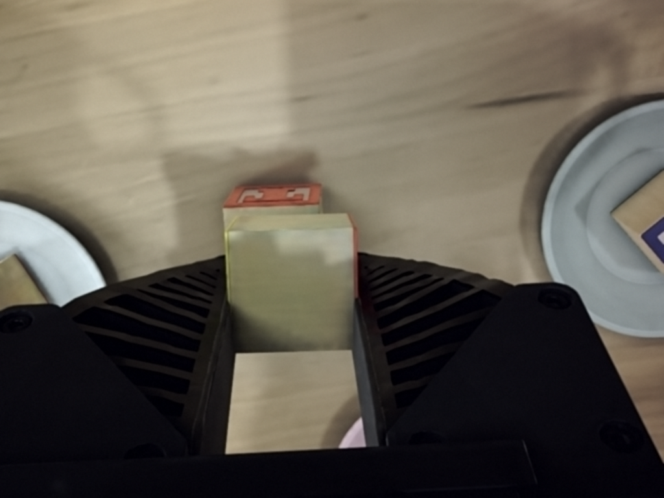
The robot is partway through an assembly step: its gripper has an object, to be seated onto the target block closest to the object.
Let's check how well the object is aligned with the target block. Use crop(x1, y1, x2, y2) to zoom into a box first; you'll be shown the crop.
crop(150, 100, 430, 380)
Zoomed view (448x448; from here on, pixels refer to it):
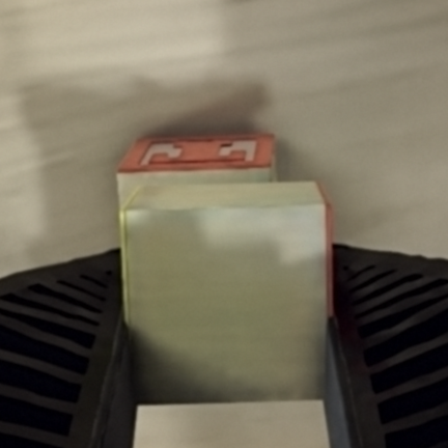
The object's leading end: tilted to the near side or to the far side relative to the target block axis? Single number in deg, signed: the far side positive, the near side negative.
+7
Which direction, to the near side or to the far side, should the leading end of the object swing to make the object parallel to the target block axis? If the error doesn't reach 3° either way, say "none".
near side
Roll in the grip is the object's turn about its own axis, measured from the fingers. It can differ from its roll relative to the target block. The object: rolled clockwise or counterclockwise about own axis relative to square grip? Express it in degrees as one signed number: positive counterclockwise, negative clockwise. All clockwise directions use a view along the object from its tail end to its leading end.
-1
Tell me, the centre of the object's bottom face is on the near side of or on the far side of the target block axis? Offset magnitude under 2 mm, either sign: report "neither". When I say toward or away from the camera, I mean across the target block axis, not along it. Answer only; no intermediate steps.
near side
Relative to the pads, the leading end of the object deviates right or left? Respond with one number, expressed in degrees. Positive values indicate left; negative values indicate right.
0
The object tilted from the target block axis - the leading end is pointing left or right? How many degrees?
1° left
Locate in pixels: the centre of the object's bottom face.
[231, 269]
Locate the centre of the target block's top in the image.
[198, 243]
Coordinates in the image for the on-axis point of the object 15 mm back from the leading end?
[230, 287]
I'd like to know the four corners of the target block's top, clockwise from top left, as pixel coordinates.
[115, 168], [271, 162], [278, 316], [128, 321]
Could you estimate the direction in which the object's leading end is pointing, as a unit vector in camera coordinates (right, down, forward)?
[-0.03, -0.16, 0.99]
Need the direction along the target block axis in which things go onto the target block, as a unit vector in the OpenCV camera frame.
[0.01, -0.28, 0.96]
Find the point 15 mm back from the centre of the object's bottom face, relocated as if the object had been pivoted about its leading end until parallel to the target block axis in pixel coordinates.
[226, 298]
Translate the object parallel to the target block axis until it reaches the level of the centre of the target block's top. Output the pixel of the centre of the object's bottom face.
[241, 223]
